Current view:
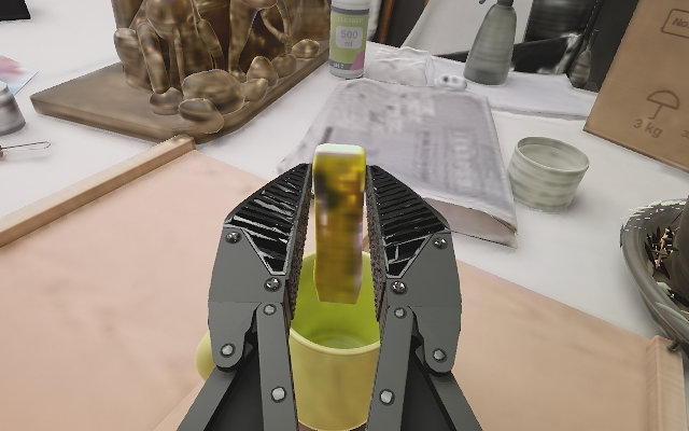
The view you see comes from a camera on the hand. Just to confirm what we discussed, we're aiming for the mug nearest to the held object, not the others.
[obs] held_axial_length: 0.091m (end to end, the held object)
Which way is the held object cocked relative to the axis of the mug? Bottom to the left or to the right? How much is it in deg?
3° right

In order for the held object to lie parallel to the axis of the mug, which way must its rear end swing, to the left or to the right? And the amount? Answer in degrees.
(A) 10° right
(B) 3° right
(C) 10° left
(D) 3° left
B

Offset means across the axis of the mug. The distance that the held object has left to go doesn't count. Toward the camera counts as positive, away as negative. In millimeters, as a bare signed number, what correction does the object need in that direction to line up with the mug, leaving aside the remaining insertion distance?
-6.4

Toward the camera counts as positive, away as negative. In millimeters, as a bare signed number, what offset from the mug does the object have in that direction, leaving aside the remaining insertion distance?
6.4

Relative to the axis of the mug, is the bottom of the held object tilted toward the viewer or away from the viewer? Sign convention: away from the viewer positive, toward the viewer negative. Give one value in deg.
-4

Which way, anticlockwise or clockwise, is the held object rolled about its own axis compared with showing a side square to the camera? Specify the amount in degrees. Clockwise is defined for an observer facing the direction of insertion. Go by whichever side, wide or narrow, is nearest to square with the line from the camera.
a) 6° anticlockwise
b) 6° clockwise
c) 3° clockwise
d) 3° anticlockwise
b

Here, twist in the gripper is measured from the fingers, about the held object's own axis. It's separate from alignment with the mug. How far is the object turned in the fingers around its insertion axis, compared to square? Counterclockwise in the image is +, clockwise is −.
-6°

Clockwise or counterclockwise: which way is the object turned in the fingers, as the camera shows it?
clockwise

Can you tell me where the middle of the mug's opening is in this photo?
(342, 293)

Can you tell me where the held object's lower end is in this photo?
(338, 298)

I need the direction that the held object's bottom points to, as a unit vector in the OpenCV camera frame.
[-0.01, 0.82, 0.57]

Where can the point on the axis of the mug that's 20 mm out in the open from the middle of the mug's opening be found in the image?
(344, 269)

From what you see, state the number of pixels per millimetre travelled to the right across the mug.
1.7

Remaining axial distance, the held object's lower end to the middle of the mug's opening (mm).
2.4 mm
